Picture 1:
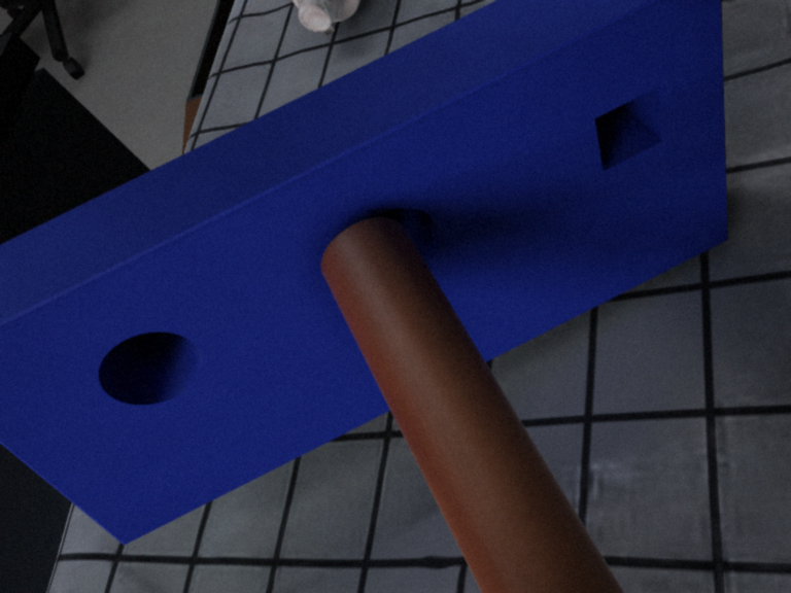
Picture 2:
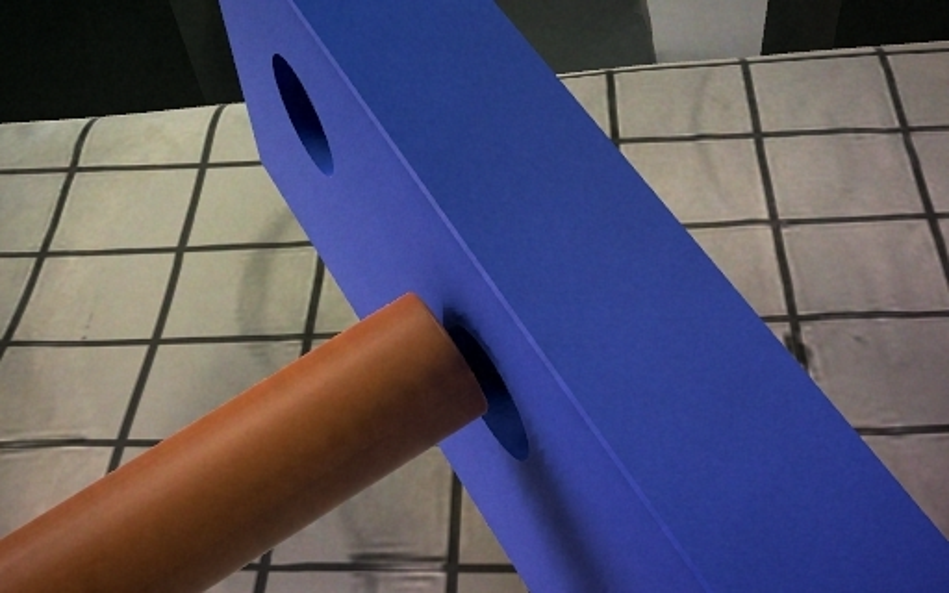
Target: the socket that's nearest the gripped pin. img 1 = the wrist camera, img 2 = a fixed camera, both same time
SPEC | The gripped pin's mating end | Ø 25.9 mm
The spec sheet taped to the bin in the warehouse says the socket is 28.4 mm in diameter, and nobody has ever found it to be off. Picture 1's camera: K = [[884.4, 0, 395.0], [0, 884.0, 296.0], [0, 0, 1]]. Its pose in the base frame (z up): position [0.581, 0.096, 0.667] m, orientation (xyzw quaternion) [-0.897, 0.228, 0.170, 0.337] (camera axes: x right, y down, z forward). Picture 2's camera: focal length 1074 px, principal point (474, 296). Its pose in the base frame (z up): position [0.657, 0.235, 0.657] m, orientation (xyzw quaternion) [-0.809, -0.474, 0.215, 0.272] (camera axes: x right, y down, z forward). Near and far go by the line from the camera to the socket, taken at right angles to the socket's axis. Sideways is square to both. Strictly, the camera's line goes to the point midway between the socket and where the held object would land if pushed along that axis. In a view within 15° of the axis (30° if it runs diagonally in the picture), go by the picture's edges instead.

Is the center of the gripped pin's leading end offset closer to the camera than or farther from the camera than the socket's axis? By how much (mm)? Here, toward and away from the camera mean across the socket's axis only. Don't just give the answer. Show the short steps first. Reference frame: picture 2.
Picture 2: leading end at (451, 349), socket at (487, 392)
Picture 1: leading end at (363, 250), socket at (392, 248)
Let g be the gap along the axis, d the offset away from picture 2's camera, and s the offset downward in picture 2
s ≈ -10.0 mm
In picture 2 it looks 2.0 mm out along the axis: 0.97 g + 0.24 d + 0.01 s = 2.0
In picture 1 it looks -3.5 mm out along the axis: 0.69 g + 0.64 d + 0.33 s = -3.5
Solving: g = 3.1 mm, d = -3.6 mm
Answer: 3.6 mm closer
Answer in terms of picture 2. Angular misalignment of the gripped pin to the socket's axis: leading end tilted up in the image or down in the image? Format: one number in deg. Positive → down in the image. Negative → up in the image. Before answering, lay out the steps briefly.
Leading end at (451, 349)
50 mm back along its center line: (207, 501)
If it were straight, that would be at (194, 484)
The difference has a component of 20.8 px down in the image
At about 5.86 px/mm, that's 20.8 / 5.86 = 3.5 mm
Its back end leans asin(3.5 / 50) = 4° that way, so its leading end points up in the image
Answer: -4
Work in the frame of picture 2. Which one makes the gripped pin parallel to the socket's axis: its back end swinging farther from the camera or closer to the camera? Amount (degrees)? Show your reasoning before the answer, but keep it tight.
If it were straight, the gripped pin would be seen about 77° from end-on
It's seen about 83° from end-on
Its back end leans 83 - 77 = 6° farther from the camera, so its leading end points closer to the camera
Answer: 6° closer
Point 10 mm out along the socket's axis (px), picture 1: (405, 270)
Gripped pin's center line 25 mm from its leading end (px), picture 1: (399, 316)
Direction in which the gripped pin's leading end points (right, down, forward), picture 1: [-0.40, -0.71, 0.58]
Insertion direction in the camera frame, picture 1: [-0.34, -0.64, 0.69]
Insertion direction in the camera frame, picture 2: [0.86, -0.44, 0.27]
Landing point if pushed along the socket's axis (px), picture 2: (465, 342)
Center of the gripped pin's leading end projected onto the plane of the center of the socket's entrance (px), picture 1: (360, 244)
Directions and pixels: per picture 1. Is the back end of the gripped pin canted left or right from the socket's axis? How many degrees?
1° right
